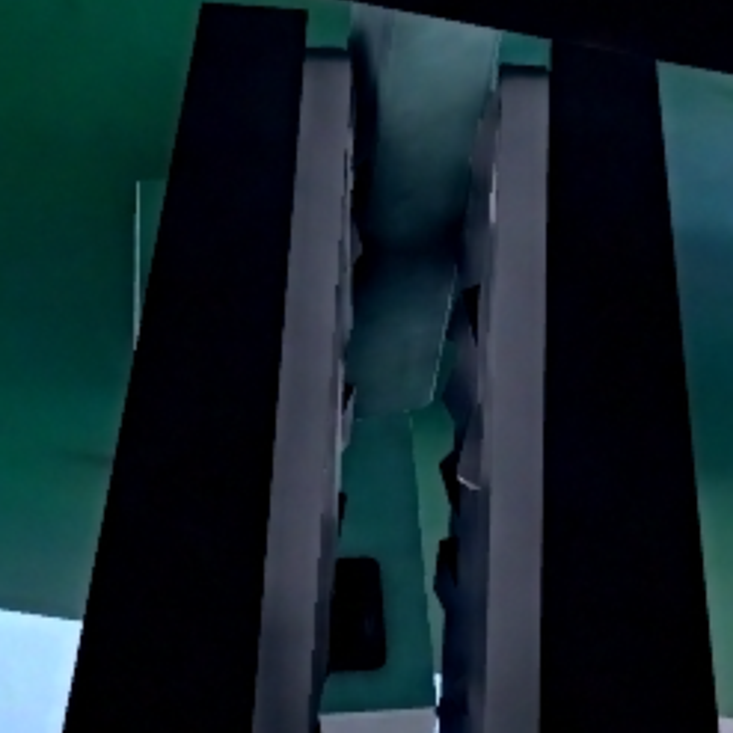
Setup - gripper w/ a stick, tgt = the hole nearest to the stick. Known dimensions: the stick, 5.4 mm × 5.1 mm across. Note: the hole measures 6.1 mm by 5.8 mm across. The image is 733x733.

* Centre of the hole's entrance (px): (325, 614)
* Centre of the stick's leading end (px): (374, 371)
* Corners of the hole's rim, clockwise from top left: (276, 571), (368, 567), (375, 658), (280, 663)
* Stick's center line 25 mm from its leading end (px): (415, 83)
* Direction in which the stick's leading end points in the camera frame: [-0.12, 0.64, 0.76]
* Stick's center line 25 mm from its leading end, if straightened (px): (405, 50)
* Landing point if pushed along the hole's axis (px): (349, 625)
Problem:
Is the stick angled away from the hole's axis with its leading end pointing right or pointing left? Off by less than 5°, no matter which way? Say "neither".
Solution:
neither
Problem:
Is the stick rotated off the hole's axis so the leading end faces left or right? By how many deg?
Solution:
Left, 1.3°
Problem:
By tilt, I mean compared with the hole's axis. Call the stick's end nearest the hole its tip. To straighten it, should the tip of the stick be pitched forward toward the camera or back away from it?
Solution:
The tip should be pitched forward toward the camera.
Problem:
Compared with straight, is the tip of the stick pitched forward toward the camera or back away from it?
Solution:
The tip is pitched back away from the camera.
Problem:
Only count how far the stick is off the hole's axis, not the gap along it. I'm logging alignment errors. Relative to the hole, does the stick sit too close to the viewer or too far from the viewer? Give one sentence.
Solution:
It sits too close to the viewer.
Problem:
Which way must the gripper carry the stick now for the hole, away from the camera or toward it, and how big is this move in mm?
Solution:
Away from the camera, 0.6 mm.
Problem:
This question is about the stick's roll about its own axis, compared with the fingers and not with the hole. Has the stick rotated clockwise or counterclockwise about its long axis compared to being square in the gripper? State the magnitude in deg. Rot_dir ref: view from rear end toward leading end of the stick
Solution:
Counterclockwise, 15.4°
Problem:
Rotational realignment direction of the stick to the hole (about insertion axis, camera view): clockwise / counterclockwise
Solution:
clockwise
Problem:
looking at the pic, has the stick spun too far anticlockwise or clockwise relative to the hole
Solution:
anticlockwise
